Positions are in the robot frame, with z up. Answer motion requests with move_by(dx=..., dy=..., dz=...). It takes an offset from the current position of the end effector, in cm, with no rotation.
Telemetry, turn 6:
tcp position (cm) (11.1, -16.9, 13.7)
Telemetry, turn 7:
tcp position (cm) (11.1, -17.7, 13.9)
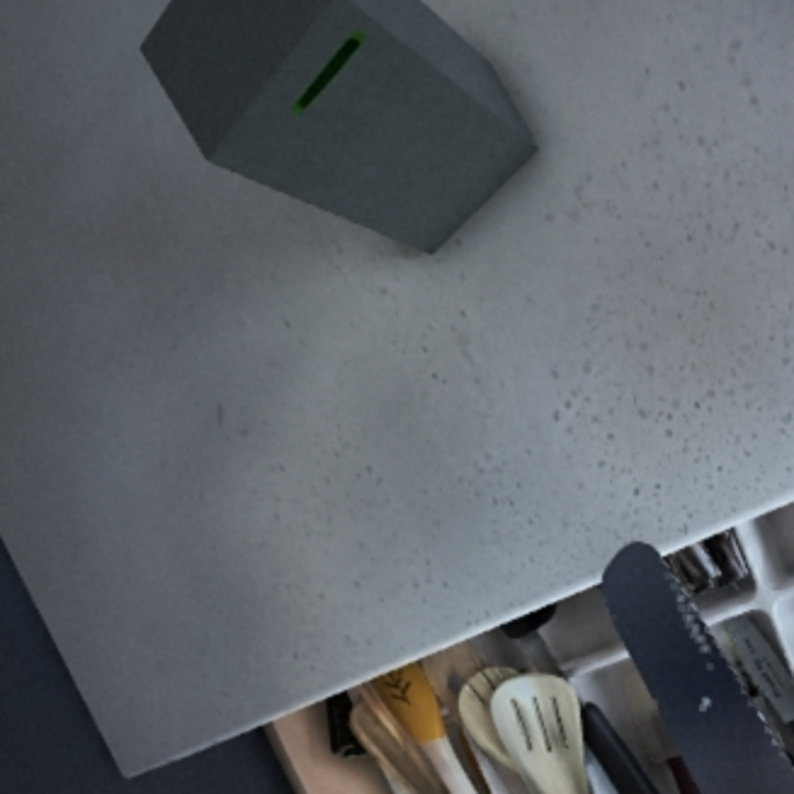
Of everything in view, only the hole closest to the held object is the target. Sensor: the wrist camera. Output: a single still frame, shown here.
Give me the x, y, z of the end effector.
(11.1, -17.7, 13.9)
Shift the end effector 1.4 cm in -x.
move_by(dx=-1.4, dy=0.0, dz=0.0)
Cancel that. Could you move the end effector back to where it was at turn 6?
move_by(dx=0.0, dy=0.8, dz=-0.2)
